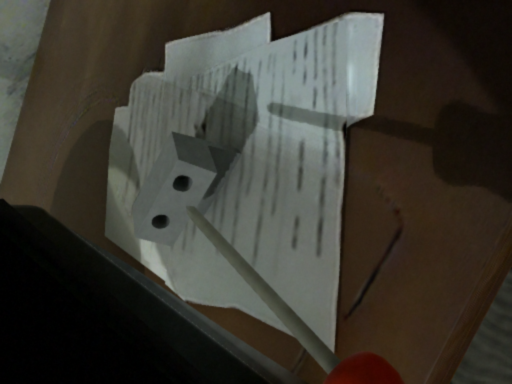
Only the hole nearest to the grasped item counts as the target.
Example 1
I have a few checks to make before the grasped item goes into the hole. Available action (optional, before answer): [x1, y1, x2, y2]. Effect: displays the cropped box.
[100, 140, 220, 260]
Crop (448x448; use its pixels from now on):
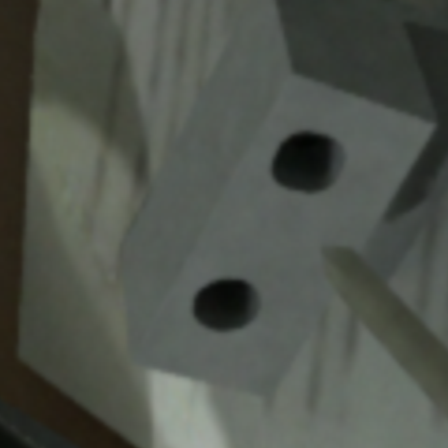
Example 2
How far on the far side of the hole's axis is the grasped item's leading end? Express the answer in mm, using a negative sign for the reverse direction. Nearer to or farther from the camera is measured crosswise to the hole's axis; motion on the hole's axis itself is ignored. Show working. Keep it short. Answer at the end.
Leading end at (324, 248), hole at (308, 162)
Gap along the axis ≈ 28.7 mm
Pushed straight in, it lands at (297, 133)
Its miss has a component of 30.8 px nearer to the camera
Scale that way ≈ 5.44 px/mm
Offset = 30.8 / 5.44 = 5.7 mm
So: -5.7
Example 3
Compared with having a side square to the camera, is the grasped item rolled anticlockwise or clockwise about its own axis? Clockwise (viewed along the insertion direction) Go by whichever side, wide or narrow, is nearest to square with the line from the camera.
Clockwise
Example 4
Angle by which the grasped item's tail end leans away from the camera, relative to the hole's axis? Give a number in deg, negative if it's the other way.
-7
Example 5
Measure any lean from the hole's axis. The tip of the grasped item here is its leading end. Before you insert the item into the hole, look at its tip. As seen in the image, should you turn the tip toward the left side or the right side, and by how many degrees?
The right side, 16 degrees
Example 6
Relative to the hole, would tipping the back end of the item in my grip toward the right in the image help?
No
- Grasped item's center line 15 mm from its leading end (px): (368, 296)
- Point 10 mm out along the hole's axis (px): (318, 200)
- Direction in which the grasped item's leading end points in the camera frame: [-0.50, -0.39, 0.77]
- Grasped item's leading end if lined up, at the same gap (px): (336, 278)
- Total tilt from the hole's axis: 17 degrees
